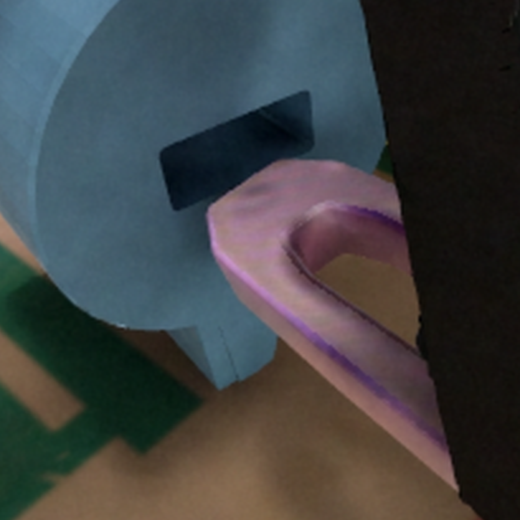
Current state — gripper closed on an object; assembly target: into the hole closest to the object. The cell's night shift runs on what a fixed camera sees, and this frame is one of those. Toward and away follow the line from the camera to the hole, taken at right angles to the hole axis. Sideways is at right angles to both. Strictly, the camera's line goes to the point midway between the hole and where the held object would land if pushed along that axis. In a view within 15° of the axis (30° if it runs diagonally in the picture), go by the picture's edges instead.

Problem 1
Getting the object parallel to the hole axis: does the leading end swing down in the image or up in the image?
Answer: up

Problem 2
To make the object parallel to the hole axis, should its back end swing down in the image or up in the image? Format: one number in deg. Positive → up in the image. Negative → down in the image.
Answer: -5

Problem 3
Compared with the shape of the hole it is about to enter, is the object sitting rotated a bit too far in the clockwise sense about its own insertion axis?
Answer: No

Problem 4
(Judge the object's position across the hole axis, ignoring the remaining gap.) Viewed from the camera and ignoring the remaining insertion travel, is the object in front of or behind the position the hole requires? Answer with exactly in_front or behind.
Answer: behind

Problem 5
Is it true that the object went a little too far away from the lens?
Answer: Yes

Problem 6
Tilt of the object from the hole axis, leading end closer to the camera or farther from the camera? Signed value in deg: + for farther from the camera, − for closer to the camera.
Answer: 4

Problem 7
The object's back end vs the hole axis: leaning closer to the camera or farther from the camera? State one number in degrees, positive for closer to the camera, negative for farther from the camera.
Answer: 4

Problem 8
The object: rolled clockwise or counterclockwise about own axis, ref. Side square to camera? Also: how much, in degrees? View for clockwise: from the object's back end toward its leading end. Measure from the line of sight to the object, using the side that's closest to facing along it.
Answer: clockwise, 30°

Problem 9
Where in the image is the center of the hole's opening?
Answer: (242, 149)

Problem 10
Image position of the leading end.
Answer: (251, 205)

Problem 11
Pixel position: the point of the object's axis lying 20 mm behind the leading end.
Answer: (390, 292)

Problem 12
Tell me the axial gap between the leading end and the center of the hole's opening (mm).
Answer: 3.7 mm

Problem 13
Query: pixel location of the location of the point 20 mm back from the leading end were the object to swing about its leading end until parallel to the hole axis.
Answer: (383, 313)

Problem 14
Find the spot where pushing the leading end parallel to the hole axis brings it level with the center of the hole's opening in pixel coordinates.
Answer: (231, 189)
